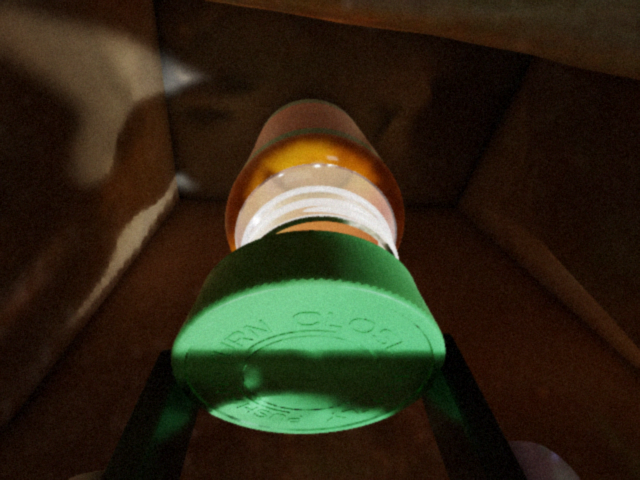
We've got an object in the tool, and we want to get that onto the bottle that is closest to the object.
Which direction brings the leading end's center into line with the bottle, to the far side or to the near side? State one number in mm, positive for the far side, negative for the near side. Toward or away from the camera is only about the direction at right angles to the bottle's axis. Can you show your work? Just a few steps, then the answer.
Leading end at [310, 320], bottle at [320, 287]
Gap along the axis ≈ 17.6 mm
Pushed straight on, it lands at [309, 282]
Its miss has a component of 5.6 px to the near side
Scale that way ≈ 1.93 px/mm
Offset = 5.6 / 1.93 = 2.9 mm
Answer: +2.9

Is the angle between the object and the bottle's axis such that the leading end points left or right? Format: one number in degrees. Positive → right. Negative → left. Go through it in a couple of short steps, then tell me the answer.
Leading end at [310, 320]
10 mm back along its center line: [310, 348]
If it were straight, that would be at [311, 348]
The difference has a component of 0.3 px left
At about 3.45 px/mm, that's 0.3 / 3.45 = 0.1 mm
Its tail end leans asin(0.1 / 10) = 1° that way, so its leading end points right
Answer: +1

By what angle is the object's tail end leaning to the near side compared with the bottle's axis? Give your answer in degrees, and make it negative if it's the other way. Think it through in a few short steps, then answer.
Leading end at [310, 320]
10 mm back along its center line: [310, 348]
If it were straight, that would be at [311, 348]
The difference has a component of 0.1 px to the far side
At about 2.06 px/mm, that's 0.1 / 2.06 = 0.0 mm
Its tail end leans asin(0.0 / 10) = 0° that way
Answer: 0
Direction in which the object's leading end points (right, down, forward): [-0.04, -0.57, 0.82]
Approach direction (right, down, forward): [-0.05, -0.56, 0.82]
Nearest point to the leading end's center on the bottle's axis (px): [323, 325]
